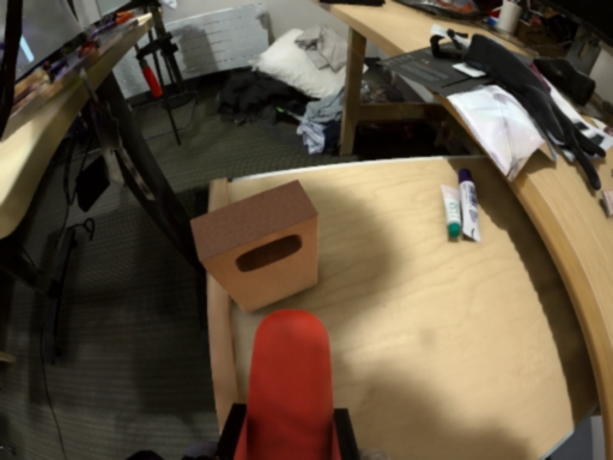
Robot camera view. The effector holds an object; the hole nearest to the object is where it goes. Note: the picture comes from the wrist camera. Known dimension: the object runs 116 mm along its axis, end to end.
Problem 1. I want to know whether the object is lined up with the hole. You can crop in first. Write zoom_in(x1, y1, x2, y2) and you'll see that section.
zoom_in(140, 130, 470, 460)
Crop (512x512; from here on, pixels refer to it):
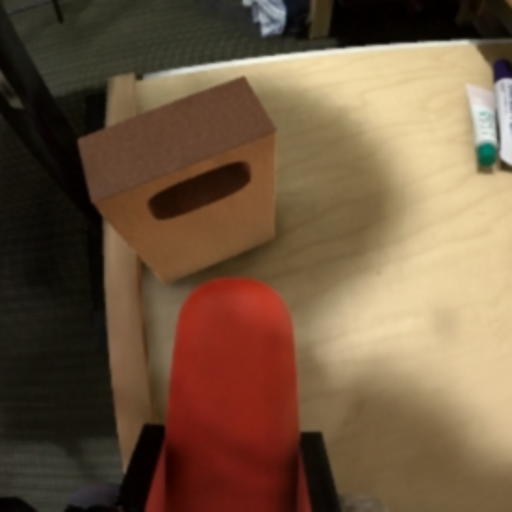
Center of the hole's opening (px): [200, 192]
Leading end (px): [237, 278]
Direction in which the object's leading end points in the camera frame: [0.02, -0.92, 0.40]
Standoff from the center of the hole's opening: 29.8 mm
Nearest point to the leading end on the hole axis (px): [236, 274]
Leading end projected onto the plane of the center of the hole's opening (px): [201, 198]
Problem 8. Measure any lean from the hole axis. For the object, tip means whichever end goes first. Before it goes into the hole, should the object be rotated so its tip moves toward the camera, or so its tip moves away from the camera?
It should be rotated so its tip moves away from the camera.
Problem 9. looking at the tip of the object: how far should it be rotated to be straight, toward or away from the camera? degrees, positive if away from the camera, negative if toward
+8°
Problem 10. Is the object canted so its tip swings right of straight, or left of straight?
Right
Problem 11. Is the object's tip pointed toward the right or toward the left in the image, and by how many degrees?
Toward the right, 26°
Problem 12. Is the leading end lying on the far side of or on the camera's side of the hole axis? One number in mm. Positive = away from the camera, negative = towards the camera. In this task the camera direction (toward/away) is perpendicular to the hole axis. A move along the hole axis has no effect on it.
4.6
